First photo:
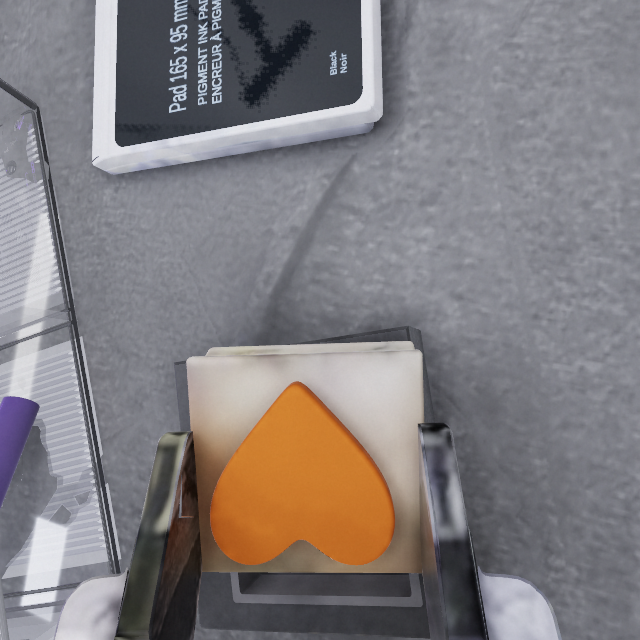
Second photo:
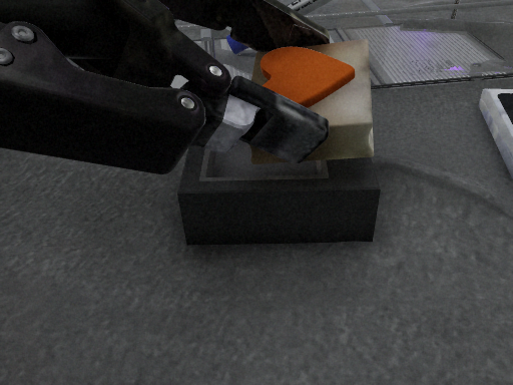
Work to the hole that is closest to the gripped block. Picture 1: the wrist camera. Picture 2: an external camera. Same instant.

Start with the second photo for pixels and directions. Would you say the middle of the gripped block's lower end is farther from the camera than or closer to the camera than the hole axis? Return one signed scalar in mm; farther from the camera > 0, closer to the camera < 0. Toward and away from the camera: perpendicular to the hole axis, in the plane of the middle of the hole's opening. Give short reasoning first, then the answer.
The second photo: leading end at (313, 117), hole at (264, 143)
The first photo: leading end at (314, 438), hole at (309, 505)
Let g be the gap along the axis, d the offset away from the second photo's camera, and s the offset to the right in the second photo
s ≈ 22.0 mm
In the second photo it looks 10.0 mm out along the axis: 0.84 g + 0.54 d - 0.03 s = 10.0
In the first photo it looks -11.4 mm across the axis (down is positive): -0.6 d - 0.8 s = -11.4
Solving: g = 19.3 mm, d = -10.3 mm
=> -10.3
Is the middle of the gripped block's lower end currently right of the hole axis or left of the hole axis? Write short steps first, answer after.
Leading end at (313, 117), hole at (264, 143)
Gap along the axis ≈ 19.4 mm
Pushed straight in, it lands at (312, 155)
Its miss has a component of 48.0 px right
Scale that way ≈ 2.18 px/mm
Offset = 48.0 / 2.18 = 22.0 mm
=> Right
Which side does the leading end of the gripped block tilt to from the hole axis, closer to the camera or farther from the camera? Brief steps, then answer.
If it were straight, the gripped block would be seen about 61° from end-on
It's seen about 47° from end-on
Its back end leans 61 - 47 = 14° closer to the camera, so its leading end points farther from the camera
=> Farther
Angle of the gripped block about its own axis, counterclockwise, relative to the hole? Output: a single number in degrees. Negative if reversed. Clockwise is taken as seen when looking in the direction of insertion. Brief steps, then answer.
Across its leading end, its midline runs from (258, 122) to (371, 112)
Matched to the hole, that would run from (258, 126) to (371, 107)
So it's rolled about 7° clockwise
=> -7
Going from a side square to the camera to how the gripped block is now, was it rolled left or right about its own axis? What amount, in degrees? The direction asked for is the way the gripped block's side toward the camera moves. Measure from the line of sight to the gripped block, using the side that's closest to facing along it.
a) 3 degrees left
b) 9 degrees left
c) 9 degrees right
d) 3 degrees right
b
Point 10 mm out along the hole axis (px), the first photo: (297, 516)
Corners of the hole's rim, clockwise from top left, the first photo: (222, 427), (384, 410), (412, 597), (240, 594)
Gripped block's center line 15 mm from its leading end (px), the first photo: (308, 460)
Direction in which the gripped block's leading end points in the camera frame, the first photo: [0.08, -0.07, 0.99]
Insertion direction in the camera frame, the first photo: [0.32, 0.07, 0.95]
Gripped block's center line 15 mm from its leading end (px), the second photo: (308, 89)
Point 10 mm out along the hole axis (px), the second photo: (263, 124)
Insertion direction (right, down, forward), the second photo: [0.04, 0.78, 0.62]
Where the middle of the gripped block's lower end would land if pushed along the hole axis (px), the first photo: (336, 427)
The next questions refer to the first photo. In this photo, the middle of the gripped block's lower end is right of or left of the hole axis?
Right
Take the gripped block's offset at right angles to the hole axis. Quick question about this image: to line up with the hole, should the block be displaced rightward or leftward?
It should be displaced leftward.
